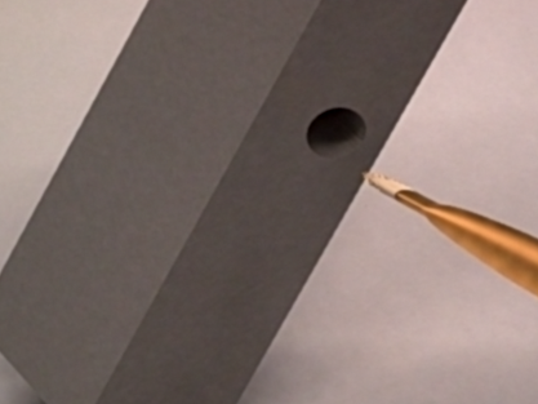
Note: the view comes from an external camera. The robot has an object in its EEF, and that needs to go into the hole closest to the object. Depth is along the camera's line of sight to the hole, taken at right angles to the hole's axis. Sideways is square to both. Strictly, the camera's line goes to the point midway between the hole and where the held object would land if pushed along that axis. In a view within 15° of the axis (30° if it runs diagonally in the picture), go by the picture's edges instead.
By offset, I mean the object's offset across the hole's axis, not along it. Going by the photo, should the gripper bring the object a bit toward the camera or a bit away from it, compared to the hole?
A bit away from the camera, 3.8 mm.
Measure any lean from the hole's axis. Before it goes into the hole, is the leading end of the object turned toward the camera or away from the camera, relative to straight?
toward
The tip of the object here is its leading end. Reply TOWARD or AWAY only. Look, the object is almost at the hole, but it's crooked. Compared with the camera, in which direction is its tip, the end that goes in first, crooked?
TOWARD
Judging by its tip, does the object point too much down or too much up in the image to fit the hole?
down
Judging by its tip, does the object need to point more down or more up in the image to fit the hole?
up
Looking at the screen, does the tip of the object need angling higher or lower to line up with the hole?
Higher
